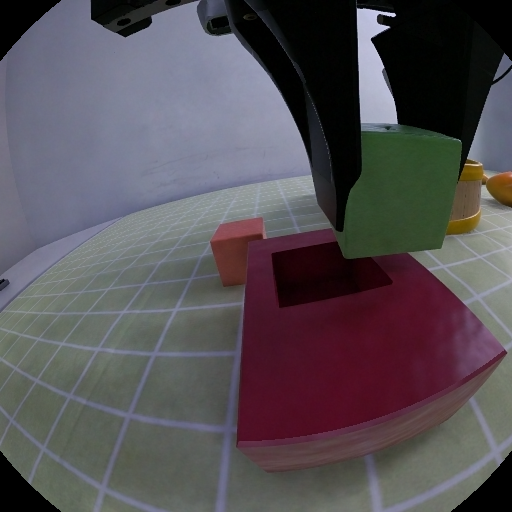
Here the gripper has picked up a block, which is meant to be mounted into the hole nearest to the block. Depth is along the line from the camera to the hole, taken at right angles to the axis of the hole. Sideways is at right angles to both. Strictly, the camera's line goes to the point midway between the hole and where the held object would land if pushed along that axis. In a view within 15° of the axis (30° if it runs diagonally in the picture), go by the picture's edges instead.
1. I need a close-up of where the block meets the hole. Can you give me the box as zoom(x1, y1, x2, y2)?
zoom(212, 30, 512, 330)
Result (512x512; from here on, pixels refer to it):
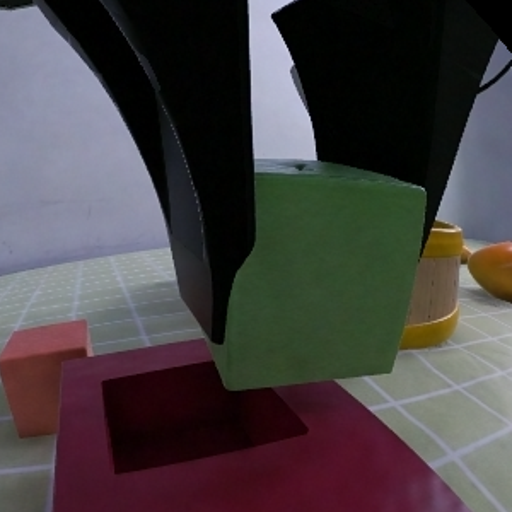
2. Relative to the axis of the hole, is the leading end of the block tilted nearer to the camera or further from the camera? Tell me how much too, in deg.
7° further
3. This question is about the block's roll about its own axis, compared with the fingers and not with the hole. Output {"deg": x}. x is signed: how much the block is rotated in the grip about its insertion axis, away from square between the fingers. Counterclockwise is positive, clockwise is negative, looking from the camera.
{"deg": -7}
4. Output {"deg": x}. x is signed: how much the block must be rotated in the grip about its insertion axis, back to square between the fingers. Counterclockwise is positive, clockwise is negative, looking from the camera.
{"deg": 7}
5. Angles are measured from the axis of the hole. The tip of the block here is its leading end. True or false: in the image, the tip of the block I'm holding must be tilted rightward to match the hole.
True
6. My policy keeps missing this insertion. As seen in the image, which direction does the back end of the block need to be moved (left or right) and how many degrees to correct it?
Left, 4 degrees
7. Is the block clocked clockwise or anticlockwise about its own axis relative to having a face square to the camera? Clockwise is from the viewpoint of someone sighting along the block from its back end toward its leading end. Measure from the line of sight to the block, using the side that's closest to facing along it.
Anticlockwise
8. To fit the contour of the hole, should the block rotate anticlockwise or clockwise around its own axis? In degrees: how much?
6° anticlockwise
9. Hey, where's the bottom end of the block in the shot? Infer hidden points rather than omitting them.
[284, 334]
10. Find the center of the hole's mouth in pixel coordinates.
[191, 402]
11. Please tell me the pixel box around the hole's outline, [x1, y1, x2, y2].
[98, 355, 313, 475]
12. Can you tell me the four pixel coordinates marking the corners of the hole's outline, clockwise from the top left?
[98, 379], [239, 355], [313, 433], [111, 475]
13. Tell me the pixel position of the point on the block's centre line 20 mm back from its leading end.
[292, 239]
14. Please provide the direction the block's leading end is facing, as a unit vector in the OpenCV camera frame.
[0.16, 0.81, 0.56]
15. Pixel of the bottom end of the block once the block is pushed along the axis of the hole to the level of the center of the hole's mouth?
[281, 391]
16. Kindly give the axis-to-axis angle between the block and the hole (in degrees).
8
